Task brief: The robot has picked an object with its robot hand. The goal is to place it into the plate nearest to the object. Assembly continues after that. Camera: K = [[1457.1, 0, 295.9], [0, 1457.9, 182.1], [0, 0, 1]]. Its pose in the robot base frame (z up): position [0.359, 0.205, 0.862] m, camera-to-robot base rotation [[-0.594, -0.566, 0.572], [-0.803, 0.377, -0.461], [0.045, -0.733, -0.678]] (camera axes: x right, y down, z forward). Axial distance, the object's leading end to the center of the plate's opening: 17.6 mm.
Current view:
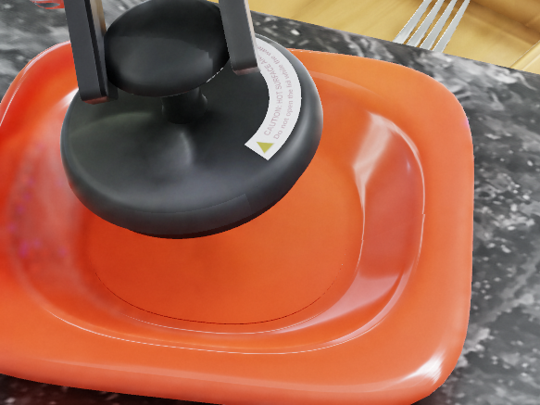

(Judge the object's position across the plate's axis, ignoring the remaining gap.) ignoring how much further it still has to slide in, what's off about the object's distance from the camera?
it's too close
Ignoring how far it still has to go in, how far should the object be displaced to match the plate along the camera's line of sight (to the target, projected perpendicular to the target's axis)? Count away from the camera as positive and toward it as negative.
+1.3 mm
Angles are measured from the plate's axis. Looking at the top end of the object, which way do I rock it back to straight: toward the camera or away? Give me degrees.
Away from the camera, 5°
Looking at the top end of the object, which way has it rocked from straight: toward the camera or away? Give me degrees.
Toward the camera, 5°
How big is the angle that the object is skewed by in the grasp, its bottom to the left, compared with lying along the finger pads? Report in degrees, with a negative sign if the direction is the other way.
0
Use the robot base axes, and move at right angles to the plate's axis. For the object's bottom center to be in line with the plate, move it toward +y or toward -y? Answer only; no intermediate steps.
-y
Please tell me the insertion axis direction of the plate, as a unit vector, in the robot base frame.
[0.00, 0.00, -1.00]
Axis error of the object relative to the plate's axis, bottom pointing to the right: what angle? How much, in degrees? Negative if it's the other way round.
+11
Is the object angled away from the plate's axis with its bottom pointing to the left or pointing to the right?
right
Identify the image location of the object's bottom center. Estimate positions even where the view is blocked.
(196, 149)
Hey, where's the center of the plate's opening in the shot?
(219, 191)
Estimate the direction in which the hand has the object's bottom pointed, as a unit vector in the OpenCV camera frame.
[0.15, 0.66, 0.74]
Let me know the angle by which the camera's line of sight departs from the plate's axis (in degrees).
47°
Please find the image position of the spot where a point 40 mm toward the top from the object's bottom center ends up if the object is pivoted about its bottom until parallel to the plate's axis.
(196, 37)
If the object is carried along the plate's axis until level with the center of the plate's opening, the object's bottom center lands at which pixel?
(196, 193)
